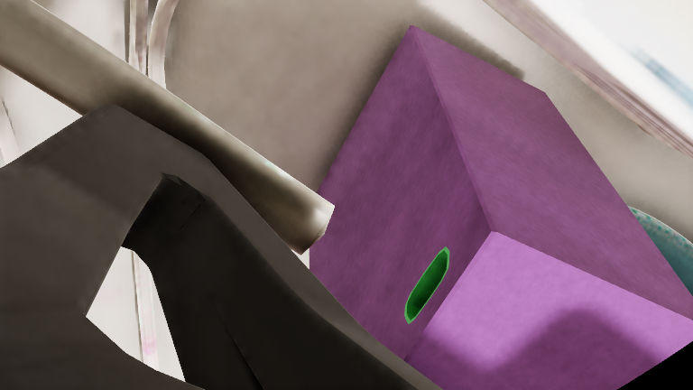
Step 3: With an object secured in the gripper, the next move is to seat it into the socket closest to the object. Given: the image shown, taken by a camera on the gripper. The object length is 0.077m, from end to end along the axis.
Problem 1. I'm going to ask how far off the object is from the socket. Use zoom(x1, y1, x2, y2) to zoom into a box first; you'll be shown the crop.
zoom(190, 0, 580, 390)
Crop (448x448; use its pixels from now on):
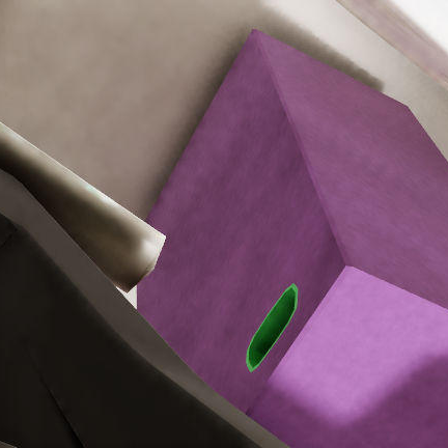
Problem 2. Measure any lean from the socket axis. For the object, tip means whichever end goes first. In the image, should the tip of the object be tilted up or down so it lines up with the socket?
up
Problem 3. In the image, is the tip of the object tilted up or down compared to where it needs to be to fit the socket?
down
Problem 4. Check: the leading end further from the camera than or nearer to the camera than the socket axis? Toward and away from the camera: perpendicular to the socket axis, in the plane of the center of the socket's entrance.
nearer
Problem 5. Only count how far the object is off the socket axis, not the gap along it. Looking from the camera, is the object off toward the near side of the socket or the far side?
Near side
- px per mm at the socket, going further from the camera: 3.4
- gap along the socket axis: 15.3 mm
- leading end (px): (153,269)
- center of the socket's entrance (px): (271,327)
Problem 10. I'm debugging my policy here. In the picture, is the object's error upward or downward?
Upward
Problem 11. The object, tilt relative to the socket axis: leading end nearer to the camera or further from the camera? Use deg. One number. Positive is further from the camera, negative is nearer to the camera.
-8
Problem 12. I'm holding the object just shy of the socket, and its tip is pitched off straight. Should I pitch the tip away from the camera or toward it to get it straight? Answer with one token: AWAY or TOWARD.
AWAY
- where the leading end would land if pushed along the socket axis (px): (276,321)
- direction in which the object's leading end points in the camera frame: [0.84, 0.53, 0.10]
